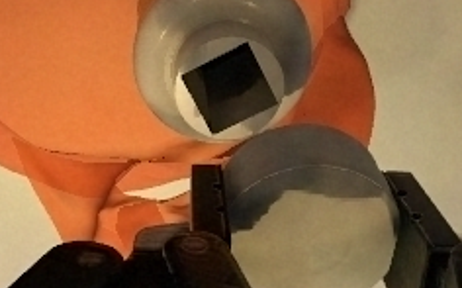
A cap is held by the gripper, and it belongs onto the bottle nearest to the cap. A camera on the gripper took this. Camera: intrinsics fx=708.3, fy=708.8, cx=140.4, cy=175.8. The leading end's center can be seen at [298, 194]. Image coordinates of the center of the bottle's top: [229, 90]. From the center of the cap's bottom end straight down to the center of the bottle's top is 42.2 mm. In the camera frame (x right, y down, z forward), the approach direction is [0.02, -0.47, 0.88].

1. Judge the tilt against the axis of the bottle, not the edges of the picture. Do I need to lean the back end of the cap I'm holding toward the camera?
Yes.
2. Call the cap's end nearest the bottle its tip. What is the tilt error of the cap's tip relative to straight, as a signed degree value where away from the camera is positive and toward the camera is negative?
-4°
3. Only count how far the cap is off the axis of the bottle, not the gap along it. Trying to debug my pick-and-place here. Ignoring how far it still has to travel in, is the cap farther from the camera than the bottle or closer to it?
Farther
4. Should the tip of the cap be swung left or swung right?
It should be swung left.
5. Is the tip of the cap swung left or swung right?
It's swung right.
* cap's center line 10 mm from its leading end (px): [303, 219]
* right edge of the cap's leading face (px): [379, 173]
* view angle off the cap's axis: 35 degrees
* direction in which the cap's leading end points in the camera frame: [0.06, -0.54, 0.84]
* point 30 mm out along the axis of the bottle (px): [240, 134]
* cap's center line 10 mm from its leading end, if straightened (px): [306, 216]
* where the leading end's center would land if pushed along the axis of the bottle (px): [272, 122]
